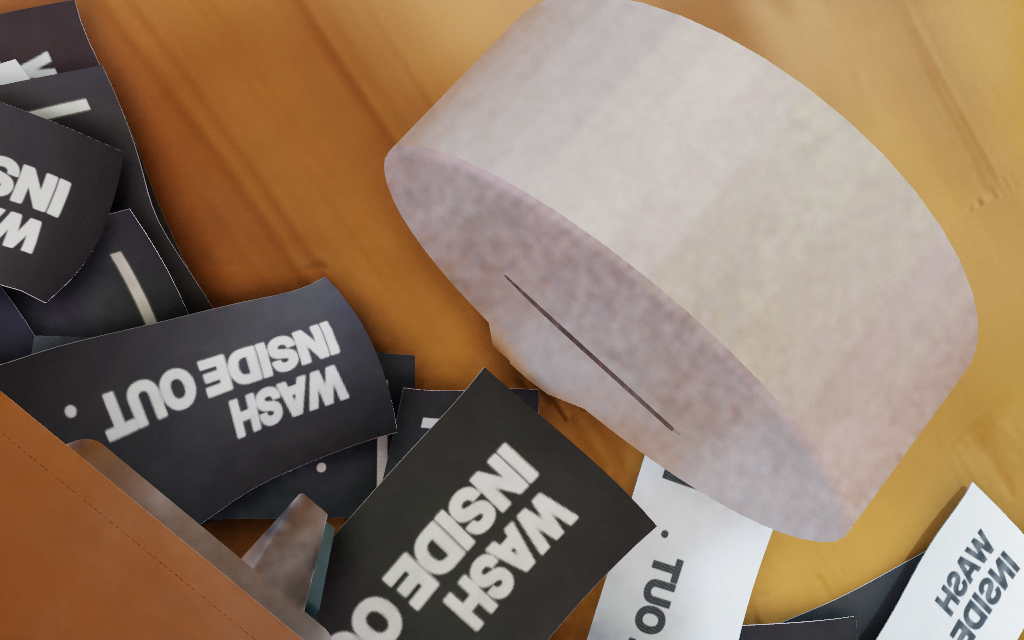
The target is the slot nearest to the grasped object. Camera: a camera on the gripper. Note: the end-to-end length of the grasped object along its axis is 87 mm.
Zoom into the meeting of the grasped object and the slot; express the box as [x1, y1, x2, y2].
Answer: [320, 70, 890, 640]
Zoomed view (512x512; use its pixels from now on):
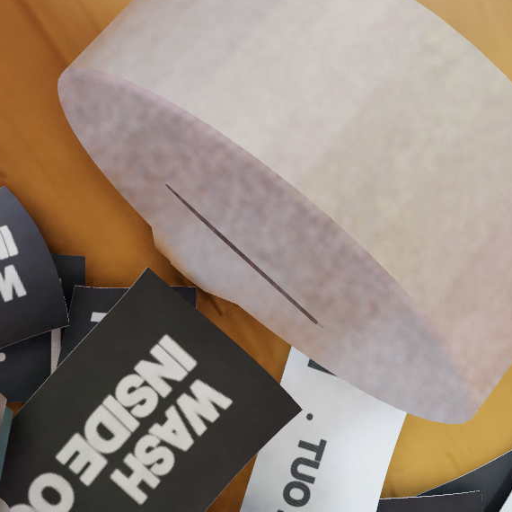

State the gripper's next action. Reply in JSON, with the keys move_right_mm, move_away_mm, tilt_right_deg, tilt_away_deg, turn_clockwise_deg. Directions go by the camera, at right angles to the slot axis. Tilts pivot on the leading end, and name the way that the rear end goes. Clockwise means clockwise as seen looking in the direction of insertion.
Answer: {"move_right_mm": -6.9, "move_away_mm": -2.1, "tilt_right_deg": 1, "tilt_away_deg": -4, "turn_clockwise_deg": 0}
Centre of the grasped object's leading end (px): [227, 335]
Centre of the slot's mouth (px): [244, 257]
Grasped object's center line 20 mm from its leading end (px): [157, 416]
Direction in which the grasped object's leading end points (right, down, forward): [0.66, -0.74, 0.12]
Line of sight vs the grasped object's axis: 87°
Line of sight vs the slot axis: 77°
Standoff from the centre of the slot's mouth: 13.1 mm
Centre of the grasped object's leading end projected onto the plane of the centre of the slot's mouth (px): [271, 282]
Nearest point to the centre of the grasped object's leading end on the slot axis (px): [200, 309]
